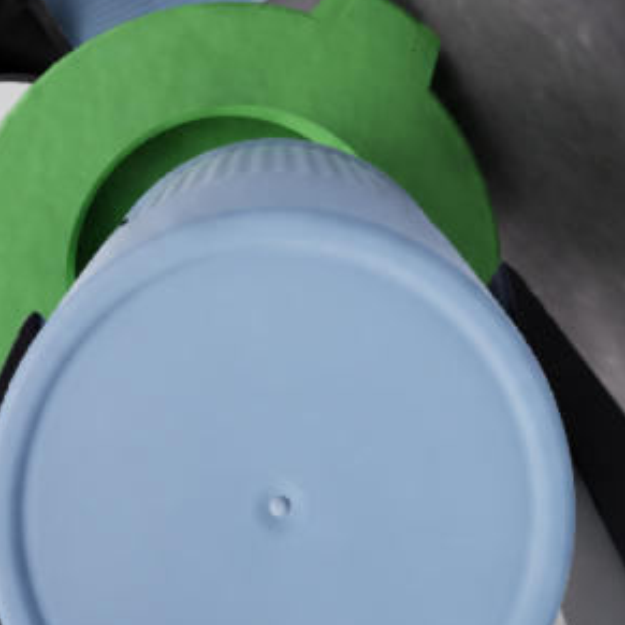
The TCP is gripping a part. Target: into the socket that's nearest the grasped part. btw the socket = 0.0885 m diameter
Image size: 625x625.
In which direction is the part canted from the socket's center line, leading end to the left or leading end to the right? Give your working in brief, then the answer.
Leading end at [276, 321]
50 mm back along its center line: [278, 371]
If it were straight, that would be at [323, 364]
The difference has a component of 44.6 px to the left
At about 6.01 px/mm, that's 44.6 / 6.01 = 7.4 mm
Its rear end leans asin(7.4 / 50) = 9° that way, so its leading end points to the right
Answer: Right

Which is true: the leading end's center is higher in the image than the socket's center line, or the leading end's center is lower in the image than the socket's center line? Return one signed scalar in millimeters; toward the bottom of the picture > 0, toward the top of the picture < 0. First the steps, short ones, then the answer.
Leading end at [276, 321], socket at [240, 274]
Gap along the axis ≈ 28.6 mm
Pushed straight in, it lands at [259, 306]
Its miss has a component of 32.9 px toward the bottom of the picture
Scale that way ≈ 3.9 px/mm
Offset = 32.9 / 3.9 = 8.4 mm
Answer: 8.4

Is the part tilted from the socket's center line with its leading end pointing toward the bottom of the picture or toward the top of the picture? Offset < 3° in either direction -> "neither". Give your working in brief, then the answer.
Leading end at [276, 321]
50 mm back along its center line: [278, 371]
If it were straight, that would be at [323, 364]
The difference has a component of 6.5 px toward the bottom of the picture
At about 6.24 px/mm, that's 6.5 / 6.24 = 1.0 mm
Its rear end leans asin(1.0 / 50) = 1° that way, so its leading end points toward the top of the picture
Answer: neither

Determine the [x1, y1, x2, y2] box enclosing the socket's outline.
[65, 105, 404, 449]

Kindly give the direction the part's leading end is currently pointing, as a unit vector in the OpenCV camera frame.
[-0.02, 0.07, 1.00]

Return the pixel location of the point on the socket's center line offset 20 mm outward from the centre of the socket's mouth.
[250, 280]

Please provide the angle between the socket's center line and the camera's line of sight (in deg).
8
